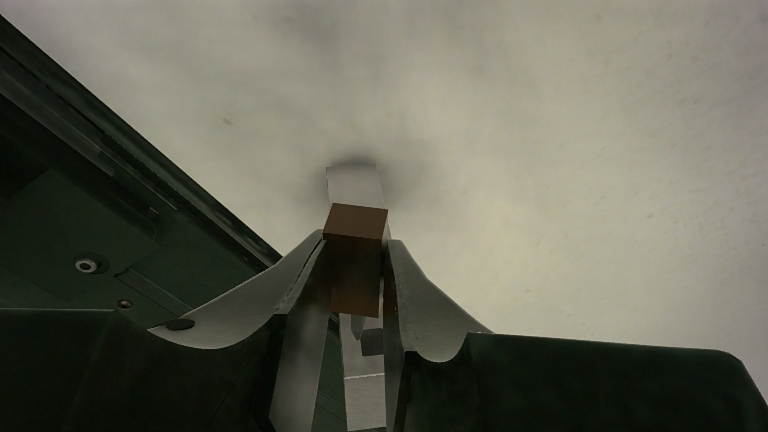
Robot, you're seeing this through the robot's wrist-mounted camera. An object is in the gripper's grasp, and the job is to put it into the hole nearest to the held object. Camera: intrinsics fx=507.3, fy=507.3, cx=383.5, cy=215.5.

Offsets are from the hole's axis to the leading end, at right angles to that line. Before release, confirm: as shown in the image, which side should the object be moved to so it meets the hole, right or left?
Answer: Right

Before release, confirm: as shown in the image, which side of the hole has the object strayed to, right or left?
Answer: Left

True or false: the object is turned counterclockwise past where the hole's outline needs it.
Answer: False

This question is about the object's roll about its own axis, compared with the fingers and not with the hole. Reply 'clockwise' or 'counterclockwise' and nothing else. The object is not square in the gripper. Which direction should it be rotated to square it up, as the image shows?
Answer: counterclockwise

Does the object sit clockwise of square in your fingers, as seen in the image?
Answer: Yes
